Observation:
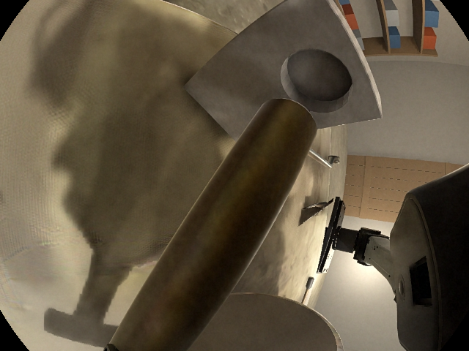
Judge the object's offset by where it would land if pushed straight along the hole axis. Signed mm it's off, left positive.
3.9 mm

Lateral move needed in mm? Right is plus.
3.9 mm

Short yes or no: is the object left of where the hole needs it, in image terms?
Yes

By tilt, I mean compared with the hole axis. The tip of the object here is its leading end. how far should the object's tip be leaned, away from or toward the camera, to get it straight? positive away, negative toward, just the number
+5°

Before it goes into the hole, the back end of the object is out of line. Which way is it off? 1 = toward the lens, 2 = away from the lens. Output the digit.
2

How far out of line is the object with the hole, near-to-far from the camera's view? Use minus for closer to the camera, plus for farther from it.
+17.8 mm

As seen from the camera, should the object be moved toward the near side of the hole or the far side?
near

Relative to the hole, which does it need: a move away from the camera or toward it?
toward

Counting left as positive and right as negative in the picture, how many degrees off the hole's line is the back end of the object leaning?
2°
